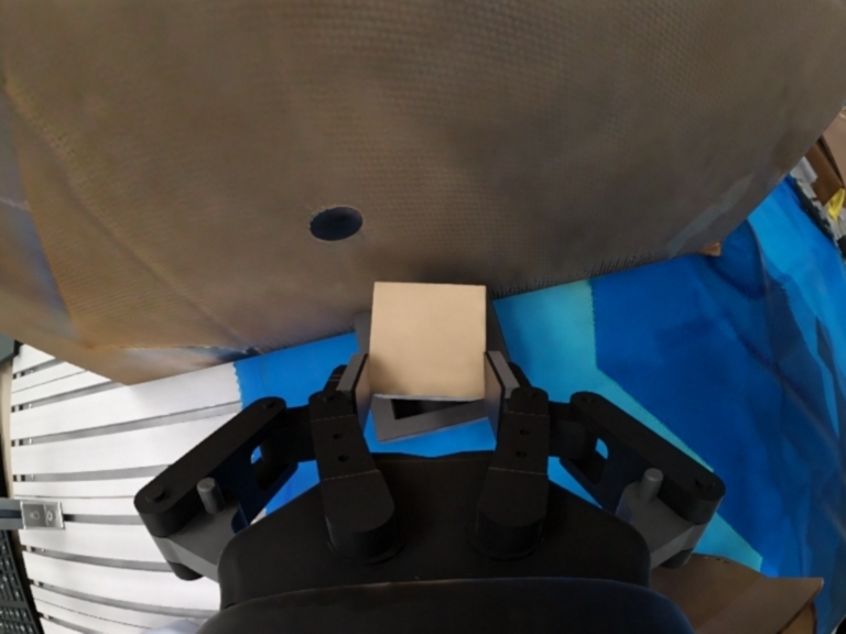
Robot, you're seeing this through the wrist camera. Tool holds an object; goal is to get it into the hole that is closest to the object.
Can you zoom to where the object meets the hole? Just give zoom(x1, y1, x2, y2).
zoom(300, 250, 510, 460)
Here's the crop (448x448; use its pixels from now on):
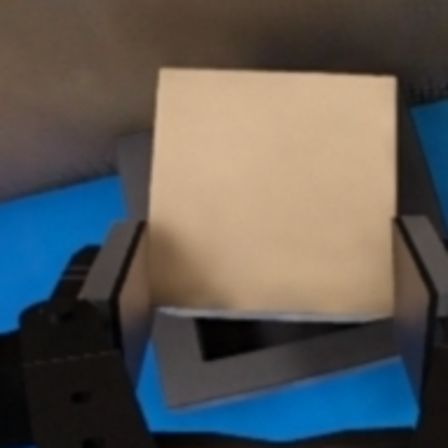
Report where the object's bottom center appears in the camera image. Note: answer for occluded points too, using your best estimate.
(272, 224)
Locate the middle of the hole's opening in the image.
(271, 256)
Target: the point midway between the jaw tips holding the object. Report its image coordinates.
(270, 273)
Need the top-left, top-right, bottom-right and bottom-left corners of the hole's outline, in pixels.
(166, 192), (334, 155), (380, 321), (202, 362)
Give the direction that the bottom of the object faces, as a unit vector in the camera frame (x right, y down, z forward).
[0.01, 0.25, 0.97]
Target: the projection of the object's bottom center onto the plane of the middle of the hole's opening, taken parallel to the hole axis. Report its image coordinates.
(271, 243)
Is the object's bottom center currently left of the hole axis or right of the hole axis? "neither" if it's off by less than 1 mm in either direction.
neither
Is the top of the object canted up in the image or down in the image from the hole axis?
Down
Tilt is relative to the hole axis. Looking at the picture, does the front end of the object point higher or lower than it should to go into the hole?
higher
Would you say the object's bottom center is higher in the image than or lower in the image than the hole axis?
Higher
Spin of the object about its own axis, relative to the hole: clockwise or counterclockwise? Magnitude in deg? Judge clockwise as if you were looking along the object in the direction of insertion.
15° clockwise
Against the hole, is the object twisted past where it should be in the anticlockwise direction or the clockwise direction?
clockwise
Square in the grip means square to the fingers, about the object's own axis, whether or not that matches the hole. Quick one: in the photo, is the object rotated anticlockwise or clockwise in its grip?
It's rotated clockwise in its grip.
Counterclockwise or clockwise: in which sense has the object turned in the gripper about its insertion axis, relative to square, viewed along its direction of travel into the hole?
Clockwise
